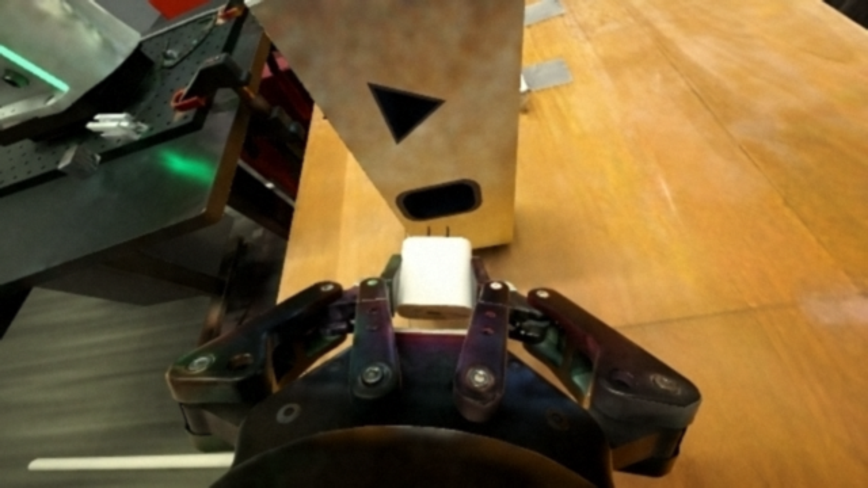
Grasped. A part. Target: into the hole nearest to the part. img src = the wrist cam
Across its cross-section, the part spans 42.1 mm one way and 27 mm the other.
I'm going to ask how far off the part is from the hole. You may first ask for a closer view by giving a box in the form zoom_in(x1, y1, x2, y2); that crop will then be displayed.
zoom_in(340, 130, 540, 330)
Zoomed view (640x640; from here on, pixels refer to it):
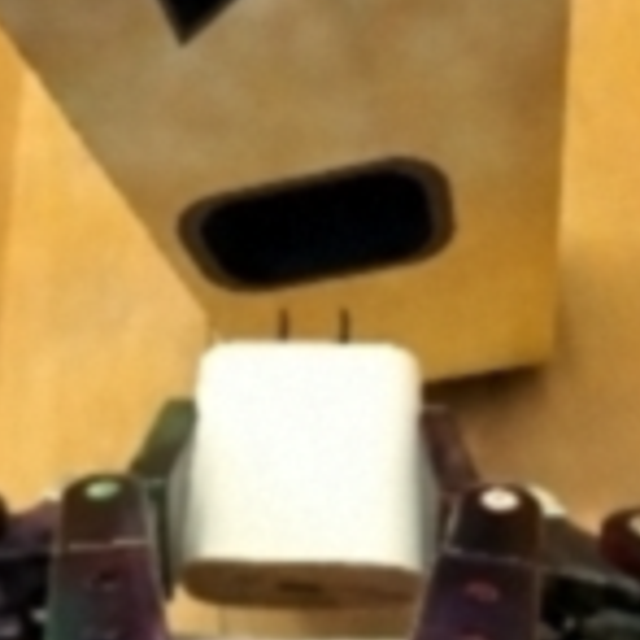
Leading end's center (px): (314, 314)
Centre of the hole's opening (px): (318, 232)
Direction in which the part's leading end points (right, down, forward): [0.05, -0.85, 0.53]
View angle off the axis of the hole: 55°
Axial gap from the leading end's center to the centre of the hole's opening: 16 mm
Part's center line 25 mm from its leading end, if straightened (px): (324, 425)
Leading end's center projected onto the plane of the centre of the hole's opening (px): (308, 250)
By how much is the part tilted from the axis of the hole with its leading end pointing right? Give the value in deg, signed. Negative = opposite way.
7
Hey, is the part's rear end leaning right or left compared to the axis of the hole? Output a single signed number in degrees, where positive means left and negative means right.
7
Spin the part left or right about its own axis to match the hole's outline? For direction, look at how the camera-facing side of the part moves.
Left
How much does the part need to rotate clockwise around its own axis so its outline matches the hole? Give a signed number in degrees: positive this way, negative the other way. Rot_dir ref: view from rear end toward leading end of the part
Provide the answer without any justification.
-10
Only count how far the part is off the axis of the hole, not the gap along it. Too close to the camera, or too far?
Too far.
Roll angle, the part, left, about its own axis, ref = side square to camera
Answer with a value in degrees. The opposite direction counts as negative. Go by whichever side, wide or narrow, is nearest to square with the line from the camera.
5
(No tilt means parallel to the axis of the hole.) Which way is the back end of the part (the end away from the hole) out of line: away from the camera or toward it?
Toward it
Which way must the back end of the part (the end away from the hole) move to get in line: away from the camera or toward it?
Away from the camera
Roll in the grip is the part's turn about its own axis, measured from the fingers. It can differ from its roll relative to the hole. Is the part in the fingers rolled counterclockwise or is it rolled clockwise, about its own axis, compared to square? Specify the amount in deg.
Counterclockwise, 3°
